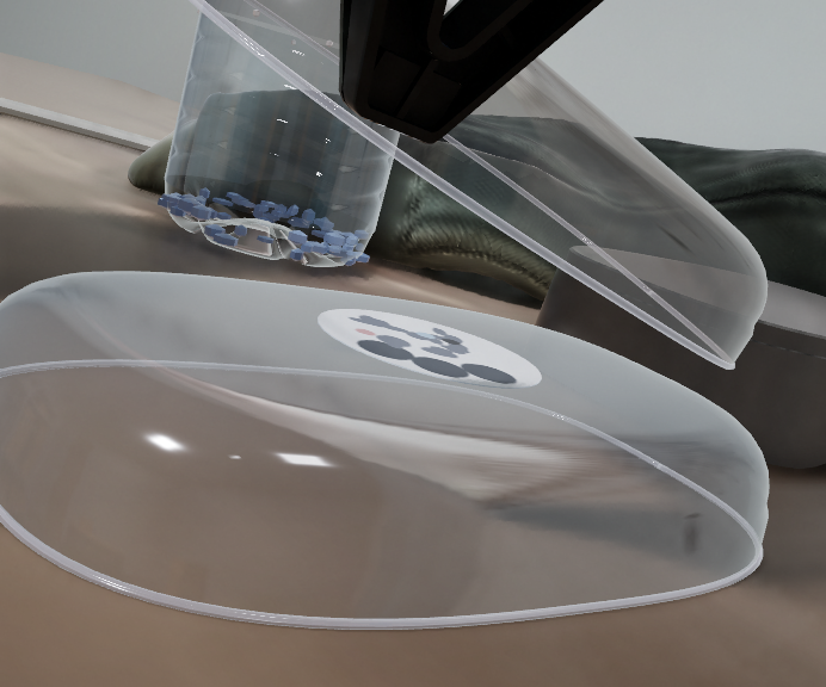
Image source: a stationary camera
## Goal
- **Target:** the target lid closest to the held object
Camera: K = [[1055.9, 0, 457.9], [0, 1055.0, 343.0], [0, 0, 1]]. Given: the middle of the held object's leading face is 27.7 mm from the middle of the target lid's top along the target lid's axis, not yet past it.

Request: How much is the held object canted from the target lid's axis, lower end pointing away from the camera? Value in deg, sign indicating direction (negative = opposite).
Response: 1
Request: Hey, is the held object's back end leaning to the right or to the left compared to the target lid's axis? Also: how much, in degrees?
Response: 21° right
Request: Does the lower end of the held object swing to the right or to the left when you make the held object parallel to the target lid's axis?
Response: Right
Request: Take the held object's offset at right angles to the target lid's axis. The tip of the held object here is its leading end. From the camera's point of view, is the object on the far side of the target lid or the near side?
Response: The far side
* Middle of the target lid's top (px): (429, 345)
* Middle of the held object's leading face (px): (460, 169)
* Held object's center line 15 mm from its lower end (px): (510, 101)
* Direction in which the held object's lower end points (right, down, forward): [-0.59, 0.78, 0.19]
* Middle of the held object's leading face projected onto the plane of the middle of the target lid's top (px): (421, 313)
